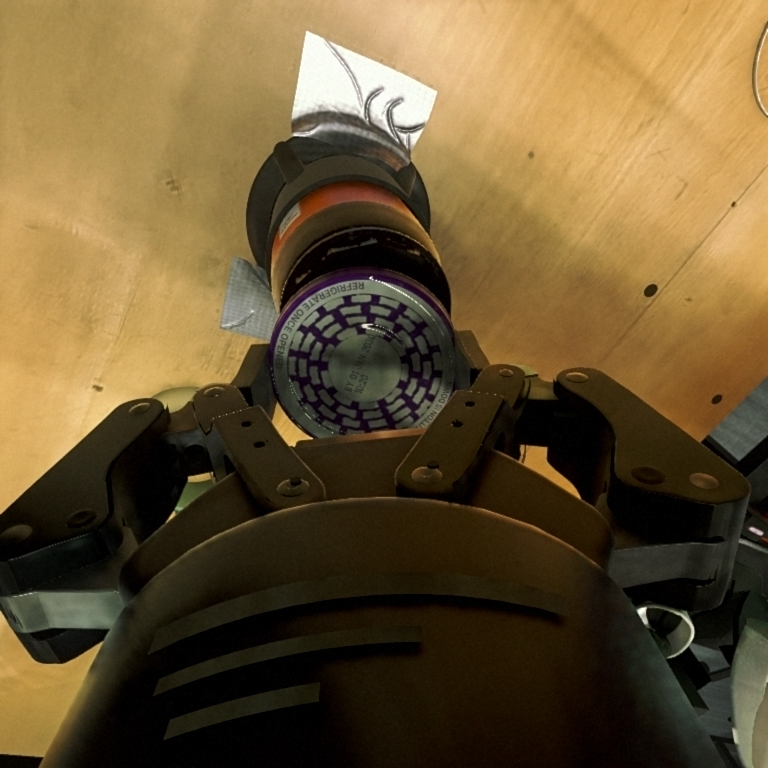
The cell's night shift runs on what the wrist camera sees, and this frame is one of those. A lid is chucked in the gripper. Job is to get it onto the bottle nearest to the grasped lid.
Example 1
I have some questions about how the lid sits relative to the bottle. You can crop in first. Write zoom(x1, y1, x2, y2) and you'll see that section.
zoom(170, 130, 560, 520)
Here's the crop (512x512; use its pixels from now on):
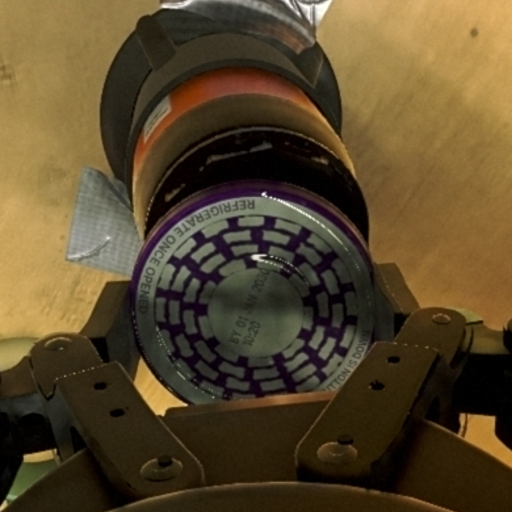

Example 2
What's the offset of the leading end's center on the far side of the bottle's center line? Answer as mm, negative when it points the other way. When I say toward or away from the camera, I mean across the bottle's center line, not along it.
+8.8

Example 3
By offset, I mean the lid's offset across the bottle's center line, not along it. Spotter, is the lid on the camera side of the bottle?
No

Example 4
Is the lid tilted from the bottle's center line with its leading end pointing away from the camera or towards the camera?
Away

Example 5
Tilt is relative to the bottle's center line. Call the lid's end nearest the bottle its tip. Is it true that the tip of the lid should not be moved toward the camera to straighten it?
No

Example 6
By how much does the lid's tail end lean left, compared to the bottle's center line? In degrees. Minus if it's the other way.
+4

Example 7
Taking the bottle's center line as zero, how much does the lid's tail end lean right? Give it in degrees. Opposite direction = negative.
-4
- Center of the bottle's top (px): [264, 257]
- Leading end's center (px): [255, 303]
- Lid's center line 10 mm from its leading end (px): [256, 317]
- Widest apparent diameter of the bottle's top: 219 px
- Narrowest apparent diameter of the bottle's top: 195 px
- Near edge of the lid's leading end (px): [220, 183]
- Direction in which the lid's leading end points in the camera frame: [-0.04, -0.40, 0.92]
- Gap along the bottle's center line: 7.8 mm
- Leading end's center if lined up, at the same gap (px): [268, 269]
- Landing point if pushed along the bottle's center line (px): [252, 290]
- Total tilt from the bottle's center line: 11°
